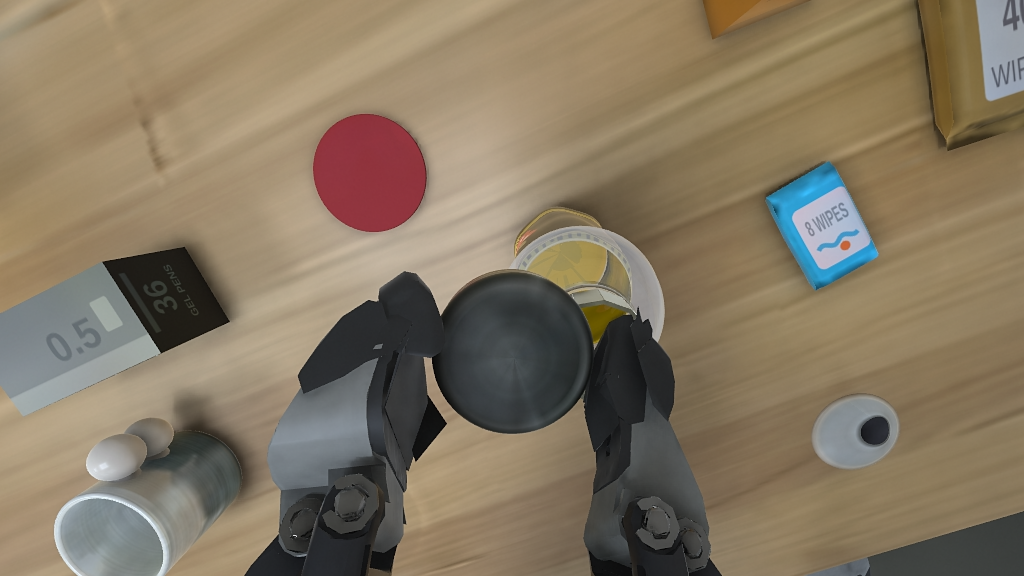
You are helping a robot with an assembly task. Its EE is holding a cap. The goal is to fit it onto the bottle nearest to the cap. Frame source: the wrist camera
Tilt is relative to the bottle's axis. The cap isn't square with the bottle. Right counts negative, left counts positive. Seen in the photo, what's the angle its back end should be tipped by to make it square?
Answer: 6.7°
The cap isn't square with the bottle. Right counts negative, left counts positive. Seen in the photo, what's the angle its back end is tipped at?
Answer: -6.7°
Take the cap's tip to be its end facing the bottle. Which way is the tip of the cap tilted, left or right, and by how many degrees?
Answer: Left, 6.7 degrees
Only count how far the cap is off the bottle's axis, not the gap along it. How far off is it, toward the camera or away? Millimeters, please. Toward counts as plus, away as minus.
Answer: +14 mm
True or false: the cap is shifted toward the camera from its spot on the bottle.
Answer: True
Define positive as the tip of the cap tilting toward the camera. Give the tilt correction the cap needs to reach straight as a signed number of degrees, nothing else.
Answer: 7.3
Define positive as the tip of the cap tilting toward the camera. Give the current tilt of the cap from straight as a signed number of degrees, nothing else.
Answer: -7.3
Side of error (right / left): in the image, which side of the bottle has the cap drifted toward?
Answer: Left
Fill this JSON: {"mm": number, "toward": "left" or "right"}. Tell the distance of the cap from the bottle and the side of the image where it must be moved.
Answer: {"mm": 26, "toward": "right"}
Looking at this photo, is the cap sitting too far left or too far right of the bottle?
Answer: It's sitting too far left.
